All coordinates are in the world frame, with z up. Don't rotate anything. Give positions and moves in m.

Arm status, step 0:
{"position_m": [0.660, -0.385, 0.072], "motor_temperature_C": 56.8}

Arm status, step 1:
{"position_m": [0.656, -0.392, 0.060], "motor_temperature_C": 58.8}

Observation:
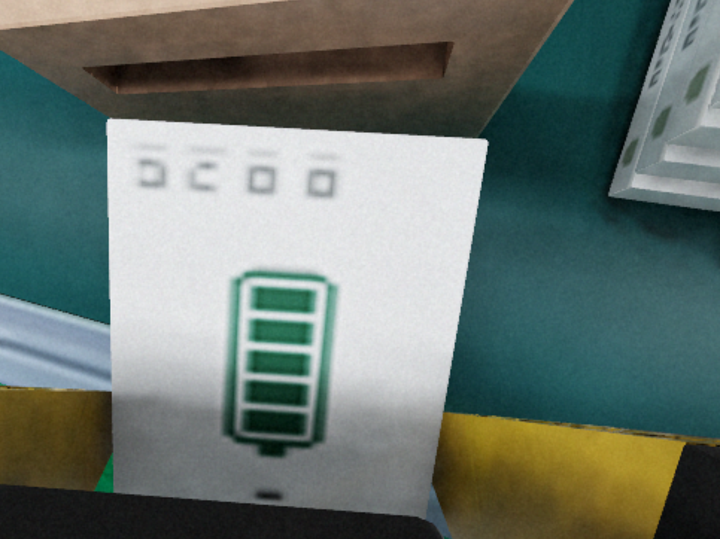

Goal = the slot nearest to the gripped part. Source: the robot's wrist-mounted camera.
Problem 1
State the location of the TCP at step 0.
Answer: [0.660, -0.385, 0.072]
